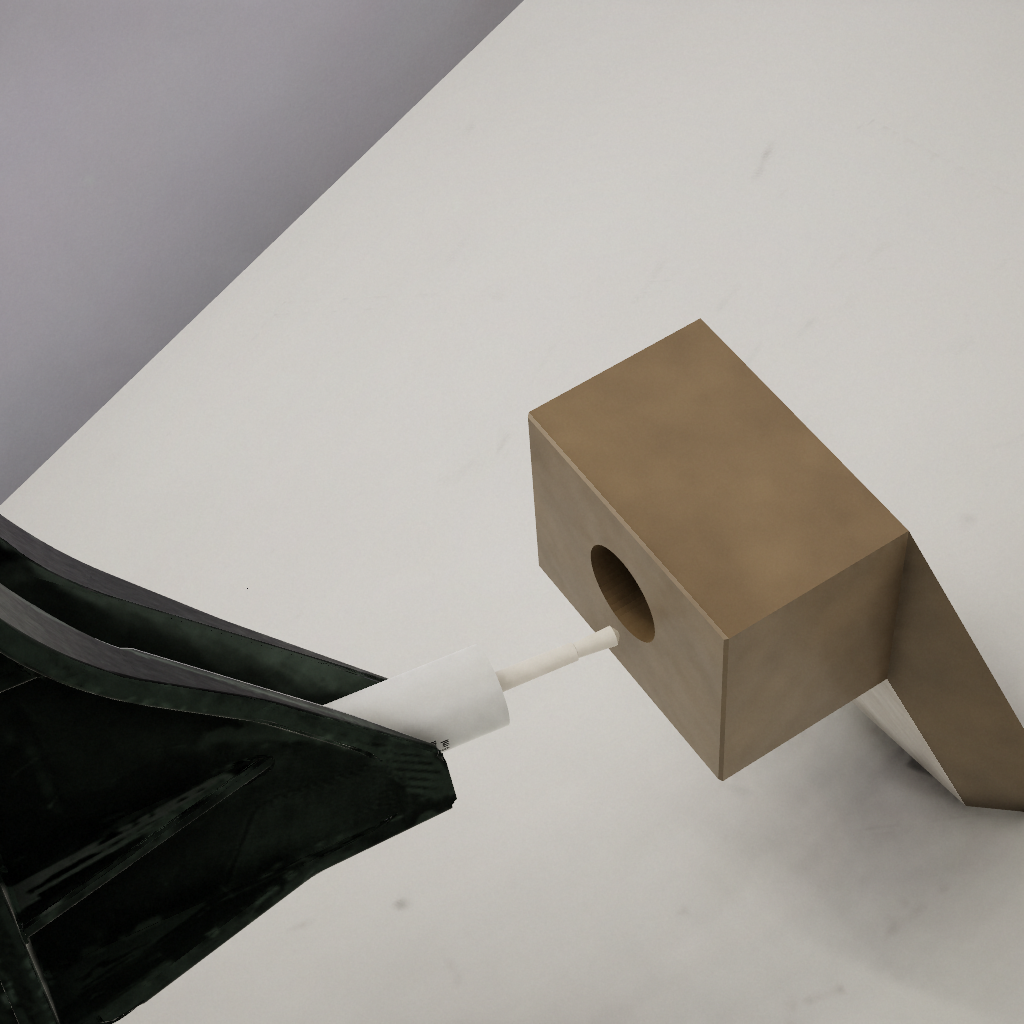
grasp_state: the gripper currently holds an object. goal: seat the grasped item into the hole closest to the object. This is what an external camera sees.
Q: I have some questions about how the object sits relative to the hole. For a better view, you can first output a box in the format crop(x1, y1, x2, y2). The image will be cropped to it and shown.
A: crop(330, 460, 750, 880)
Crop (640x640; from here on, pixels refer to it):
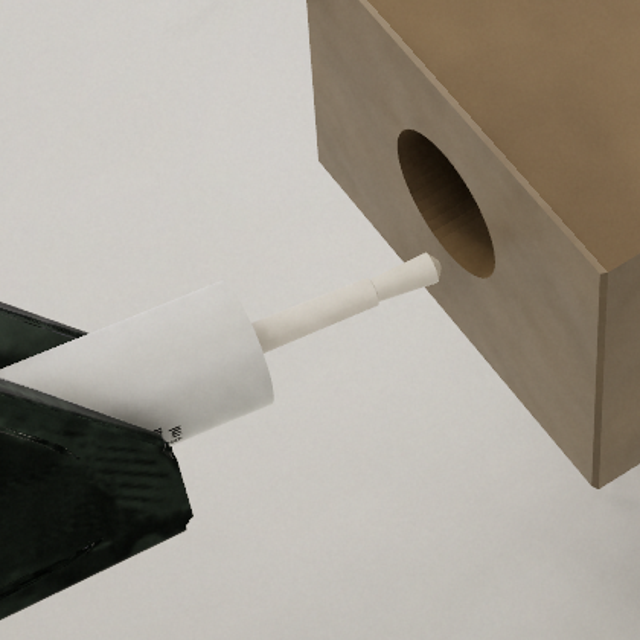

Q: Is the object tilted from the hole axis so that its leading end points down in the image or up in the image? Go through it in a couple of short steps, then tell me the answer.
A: Leading end at (439, 264)
30 mm back along its center line: (205, 359)
If it were straight, that would be at (224, 391)
The difference has a component of 37.0 px up in the image
At about 8.72 px/mm, that's 37.0 / 8.72 = 4.2 mm
Its back end leans asin(4.2 / 30) = 8° that way, so its leading end points down in the image
Final answer: Down

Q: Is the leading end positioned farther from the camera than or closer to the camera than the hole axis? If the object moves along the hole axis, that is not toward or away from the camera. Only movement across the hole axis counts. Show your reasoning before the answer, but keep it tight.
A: Leading end at (439, 264), hole at (445, 204)
Gap along the axis ≈ 2.2 mm
Pushed straight in, it lands at (454, 255)
Its miss has a component of 18.1 px farther from the camera
Scale that way ≈ 2.71 px/mm
Offset = 18.1 / 2.71 = 6.7 mm
Final answer: Farther

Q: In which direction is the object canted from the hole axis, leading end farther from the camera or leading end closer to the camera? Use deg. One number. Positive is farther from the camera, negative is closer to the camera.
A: -4

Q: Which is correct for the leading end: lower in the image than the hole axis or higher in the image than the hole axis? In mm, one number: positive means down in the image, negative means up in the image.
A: +5.7

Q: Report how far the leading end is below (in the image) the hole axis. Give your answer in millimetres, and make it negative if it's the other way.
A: +5.7
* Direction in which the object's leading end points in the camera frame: [0.91, -0.35, 0.22]
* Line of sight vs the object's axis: 76 degrees
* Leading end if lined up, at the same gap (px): (429, 213)
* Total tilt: 9 degrees
